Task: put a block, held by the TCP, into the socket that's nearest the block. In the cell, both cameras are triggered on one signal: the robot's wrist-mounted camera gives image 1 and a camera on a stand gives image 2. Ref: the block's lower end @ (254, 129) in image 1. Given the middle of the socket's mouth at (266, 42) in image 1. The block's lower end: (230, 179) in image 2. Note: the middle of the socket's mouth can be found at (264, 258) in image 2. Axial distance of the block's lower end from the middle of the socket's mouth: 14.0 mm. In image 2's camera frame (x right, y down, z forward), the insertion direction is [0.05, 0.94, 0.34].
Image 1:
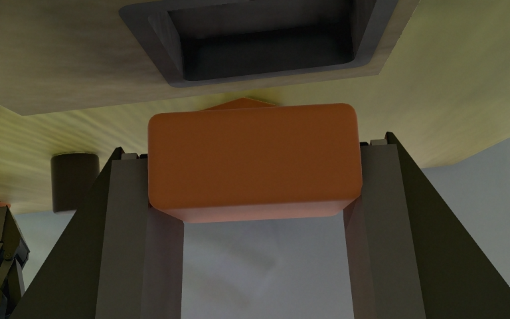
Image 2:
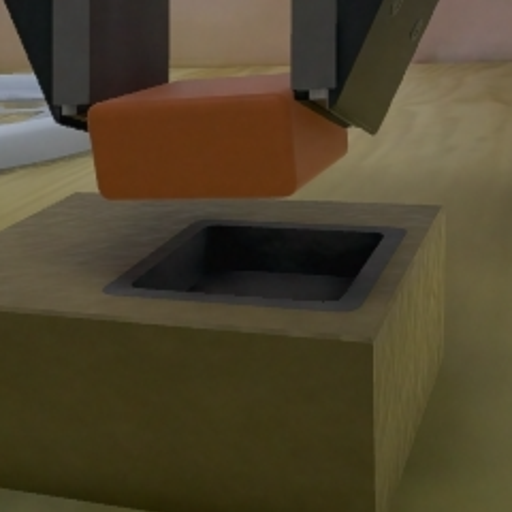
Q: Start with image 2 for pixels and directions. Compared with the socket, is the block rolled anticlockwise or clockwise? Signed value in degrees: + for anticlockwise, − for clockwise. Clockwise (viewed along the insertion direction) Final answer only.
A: -1
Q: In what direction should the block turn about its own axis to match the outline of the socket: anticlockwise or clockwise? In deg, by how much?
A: anticlockwise, 1°
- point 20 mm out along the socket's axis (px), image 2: (257, 137)
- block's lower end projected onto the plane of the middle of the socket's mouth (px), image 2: (236, 263)
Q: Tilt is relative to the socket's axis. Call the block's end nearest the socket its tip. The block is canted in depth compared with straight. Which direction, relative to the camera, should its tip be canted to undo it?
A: Away from the camera
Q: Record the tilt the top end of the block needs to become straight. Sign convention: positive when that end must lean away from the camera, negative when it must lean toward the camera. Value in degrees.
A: -3°
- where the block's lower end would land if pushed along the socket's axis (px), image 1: (246, 51)
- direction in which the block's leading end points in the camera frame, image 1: [-0.05, -0.98, 0.18]
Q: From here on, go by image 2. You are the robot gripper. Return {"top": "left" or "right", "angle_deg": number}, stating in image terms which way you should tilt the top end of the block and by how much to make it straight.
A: {"top": "right", "angle_deg": 2}
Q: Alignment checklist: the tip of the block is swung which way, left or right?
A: right
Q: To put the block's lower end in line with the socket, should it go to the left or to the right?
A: right
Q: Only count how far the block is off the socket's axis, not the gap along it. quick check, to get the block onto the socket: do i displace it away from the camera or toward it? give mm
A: away from the camera, 1.9 mm
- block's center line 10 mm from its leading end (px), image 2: (223, 115)
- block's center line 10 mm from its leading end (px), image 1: (257, 186)
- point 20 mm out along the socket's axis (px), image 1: (279, 158)
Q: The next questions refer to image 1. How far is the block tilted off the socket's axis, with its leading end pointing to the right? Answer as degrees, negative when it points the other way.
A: 3
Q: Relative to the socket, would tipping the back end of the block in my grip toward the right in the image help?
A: Yes
